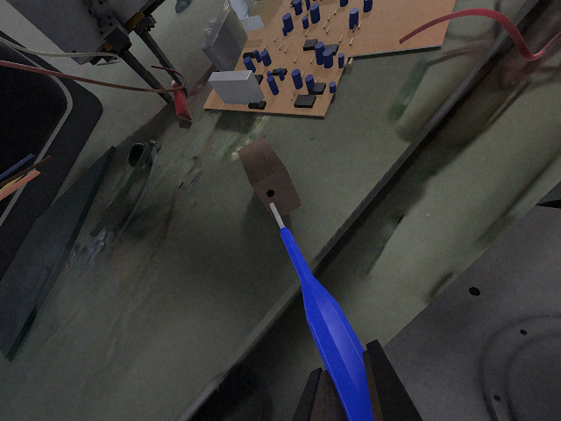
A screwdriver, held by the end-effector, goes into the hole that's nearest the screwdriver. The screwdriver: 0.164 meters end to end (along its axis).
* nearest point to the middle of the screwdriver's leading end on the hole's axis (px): (273, 198)
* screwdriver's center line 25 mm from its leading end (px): (282, 227)
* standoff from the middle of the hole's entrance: 6.8 mm

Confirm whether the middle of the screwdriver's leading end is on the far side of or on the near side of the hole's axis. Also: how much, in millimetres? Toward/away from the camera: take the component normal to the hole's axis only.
2.6 mm to the far side
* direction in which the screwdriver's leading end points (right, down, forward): [-0.32, -0.62, 0.72]
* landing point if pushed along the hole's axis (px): (268, 197)
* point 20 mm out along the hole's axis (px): (279, 210)
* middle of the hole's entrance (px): (270, 193)

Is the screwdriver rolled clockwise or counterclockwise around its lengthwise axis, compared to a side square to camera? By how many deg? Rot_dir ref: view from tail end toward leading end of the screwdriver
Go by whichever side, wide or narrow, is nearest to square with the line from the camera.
Can't tell exactly from this view: somewhere between 1° counterclockwise and 36° counterclockwise. A closer look or another angle would help.
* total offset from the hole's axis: 3.6 mm
